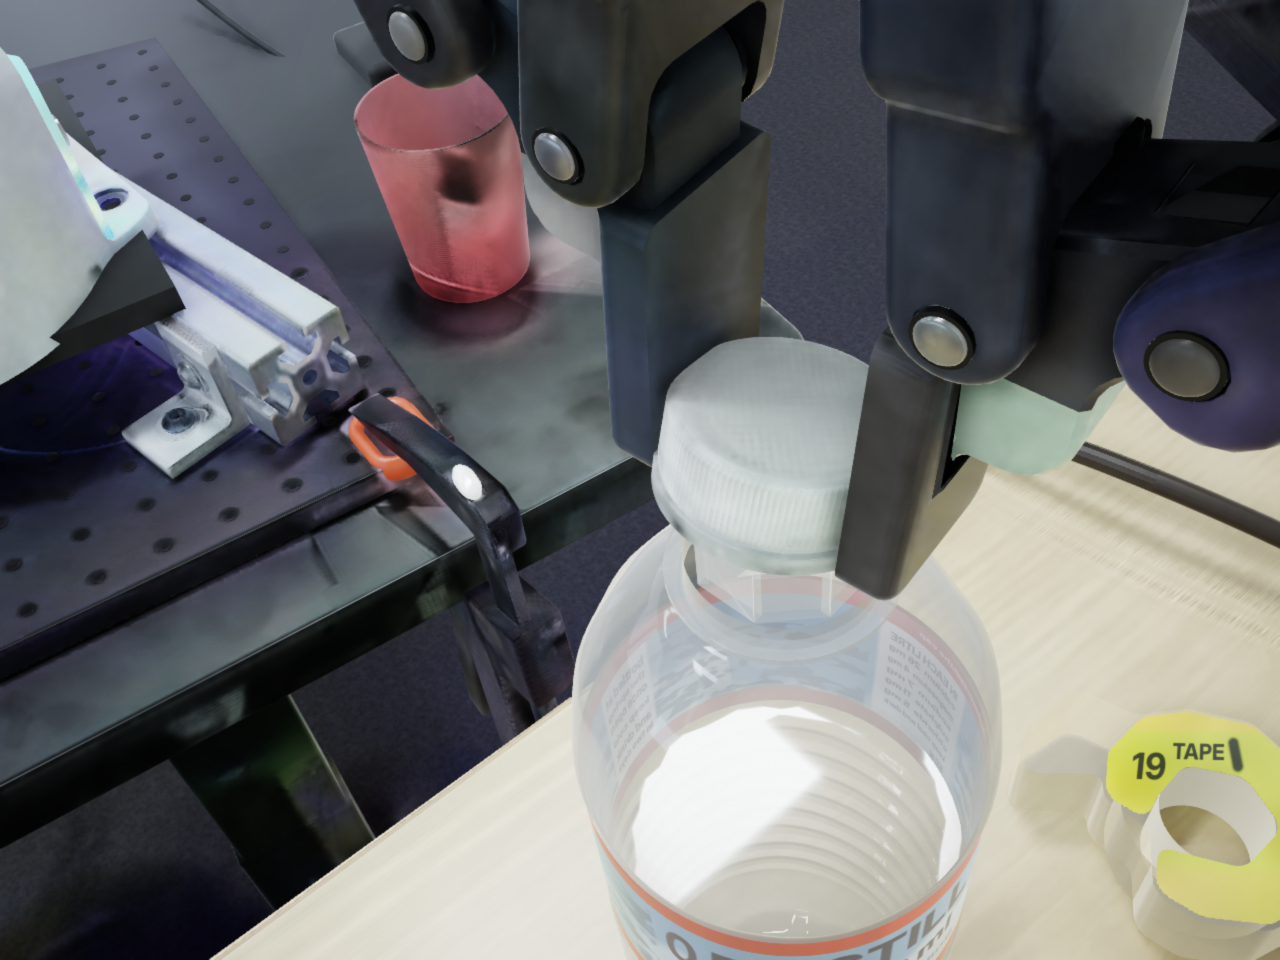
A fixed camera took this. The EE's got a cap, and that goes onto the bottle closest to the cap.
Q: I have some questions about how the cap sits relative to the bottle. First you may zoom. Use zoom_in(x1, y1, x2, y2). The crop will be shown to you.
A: zoom_in(580, 310, 930, 660)
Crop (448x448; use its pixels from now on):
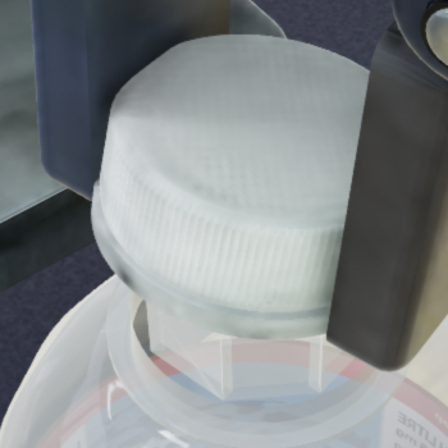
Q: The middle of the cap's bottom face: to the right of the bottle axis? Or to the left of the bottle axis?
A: Left
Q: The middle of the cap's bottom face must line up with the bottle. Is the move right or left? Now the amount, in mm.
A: 1.0 mm right
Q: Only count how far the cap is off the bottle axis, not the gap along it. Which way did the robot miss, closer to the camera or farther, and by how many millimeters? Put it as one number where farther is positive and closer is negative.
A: -1.4 mm
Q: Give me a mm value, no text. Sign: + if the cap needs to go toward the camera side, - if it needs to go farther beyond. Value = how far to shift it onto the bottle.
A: -1.4
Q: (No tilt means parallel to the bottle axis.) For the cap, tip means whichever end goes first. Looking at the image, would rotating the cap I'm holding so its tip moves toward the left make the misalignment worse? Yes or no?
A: Yes
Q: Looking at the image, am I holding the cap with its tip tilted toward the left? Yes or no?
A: Yes
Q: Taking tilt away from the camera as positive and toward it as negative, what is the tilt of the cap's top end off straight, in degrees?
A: +7°
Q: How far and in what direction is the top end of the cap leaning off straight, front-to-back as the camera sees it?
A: 7° away from the camera
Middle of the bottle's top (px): (258, 248)
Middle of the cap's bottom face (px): (248, 226)
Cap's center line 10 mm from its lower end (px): (265, 142)
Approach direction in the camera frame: [0.09, 0.67, 0.74]
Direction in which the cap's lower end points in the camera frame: [-0.08, 0.74, 0.67]
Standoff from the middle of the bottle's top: 4.7 mm
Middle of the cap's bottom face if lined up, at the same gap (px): (258, 215)
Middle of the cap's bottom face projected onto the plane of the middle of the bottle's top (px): (248, 259)
